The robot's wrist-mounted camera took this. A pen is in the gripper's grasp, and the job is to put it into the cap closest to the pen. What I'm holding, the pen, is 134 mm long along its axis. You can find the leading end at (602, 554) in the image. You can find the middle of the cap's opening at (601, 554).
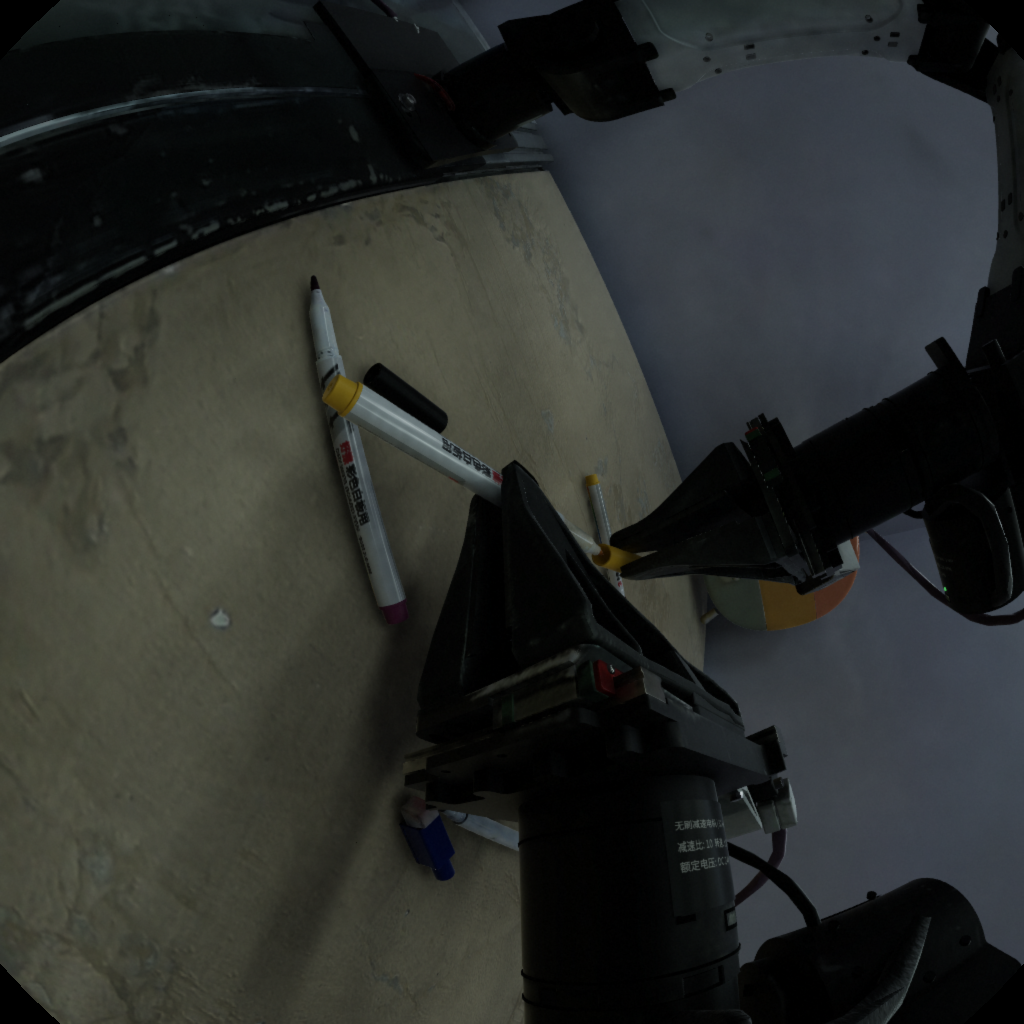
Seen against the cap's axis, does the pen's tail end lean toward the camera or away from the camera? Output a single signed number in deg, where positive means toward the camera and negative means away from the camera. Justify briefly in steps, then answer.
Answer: If it were straight, the pen would be seen about 30° from end-on
It's seen about 39° from end-on
Its tail end leans 39 - 30 = 9° away from the camera, so its leading end points toward the camera
Answer: -9
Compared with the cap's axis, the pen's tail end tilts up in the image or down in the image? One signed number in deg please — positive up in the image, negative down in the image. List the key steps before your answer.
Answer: Leading end at (602, 554)
50 mm back along its center line: (528, 508)
If it were straight, that would be at (534, 531)
The difference has a component of 20.4 px up in the image
At about 2.77 px/mm, that's 20.4 / 2.77 = 7.4 mm
Its tail end leans asin(7.4 / 50) = 9° that way, so its leading end points down in the image
Answer: 9
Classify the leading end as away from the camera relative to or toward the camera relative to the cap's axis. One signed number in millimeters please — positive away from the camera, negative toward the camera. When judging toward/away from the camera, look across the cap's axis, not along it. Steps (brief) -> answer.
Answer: Leading end at (602, 554), cap at (601, 554)
Gap along the axis ≈ 13.3 mm
Pushed straight in, it lands at (615, 558)
Its miss has a component of 15.2 px toward the camera
Scale that way ≈ 1.85 px/mm
Offset = 15.2 / 1.85 = 8.2 mm
Answer: -8.2
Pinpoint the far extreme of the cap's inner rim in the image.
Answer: (593, 552)
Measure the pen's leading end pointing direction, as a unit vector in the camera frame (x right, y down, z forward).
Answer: [0.67, 0.40, 0.62]
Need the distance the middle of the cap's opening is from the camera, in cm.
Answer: 22.4 cm
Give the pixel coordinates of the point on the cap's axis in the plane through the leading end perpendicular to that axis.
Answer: (587, 549)
